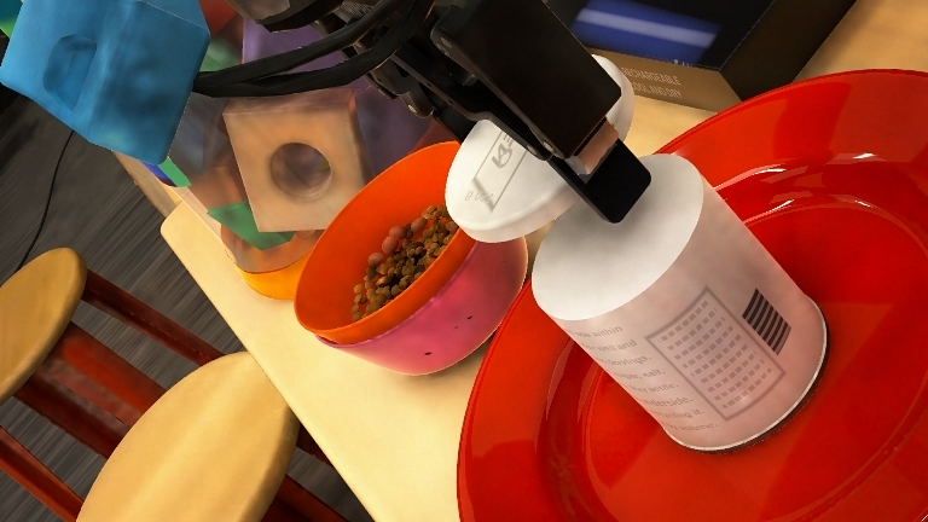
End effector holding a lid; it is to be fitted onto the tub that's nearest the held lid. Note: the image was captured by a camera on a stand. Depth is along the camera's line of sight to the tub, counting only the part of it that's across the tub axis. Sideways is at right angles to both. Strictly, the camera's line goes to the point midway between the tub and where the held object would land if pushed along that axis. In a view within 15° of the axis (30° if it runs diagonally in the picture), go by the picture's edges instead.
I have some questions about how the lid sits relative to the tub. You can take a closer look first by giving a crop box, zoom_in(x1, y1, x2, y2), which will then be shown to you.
zoom_in(300, 0, 720, 420)
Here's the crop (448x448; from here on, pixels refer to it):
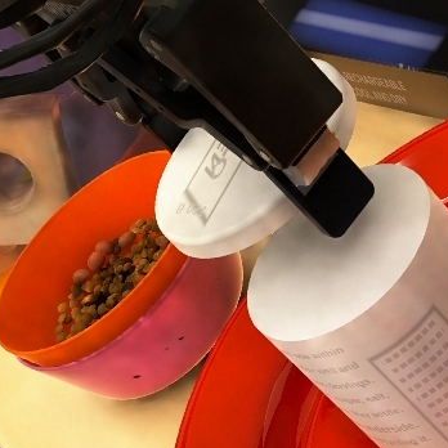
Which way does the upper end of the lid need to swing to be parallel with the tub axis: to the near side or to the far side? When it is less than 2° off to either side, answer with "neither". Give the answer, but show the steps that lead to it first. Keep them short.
If it were straight, the lid would be seen about 61° from end-on
It's seen about 61° from end-on
Its upper end leans 61 - 61 = 0°
So: neither
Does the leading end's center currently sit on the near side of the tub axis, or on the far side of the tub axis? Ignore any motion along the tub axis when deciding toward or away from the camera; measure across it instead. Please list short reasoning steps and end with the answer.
Leading end at (260, 163), tub at (335, 249)
Gap along the axis ≈ 29.5 mm
Pushed straight on, it lands at (311, 218)
Its miss has a component of 39.2 px to the far side
Scale that way ≈ 1.6 px/mm
Offset = 39.2 / 1.6 = 24.5 mm
So: Far side
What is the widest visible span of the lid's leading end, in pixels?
237
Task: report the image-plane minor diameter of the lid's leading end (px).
117
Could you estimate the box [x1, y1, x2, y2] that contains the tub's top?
[247, 164, 429, 340]
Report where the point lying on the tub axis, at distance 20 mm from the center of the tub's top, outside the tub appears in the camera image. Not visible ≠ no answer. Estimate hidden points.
(299, 212)
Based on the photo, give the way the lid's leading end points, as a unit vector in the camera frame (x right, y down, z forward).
[0.64, 0.58, 0.50]
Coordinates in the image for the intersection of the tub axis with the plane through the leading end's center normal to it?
(281, 194)
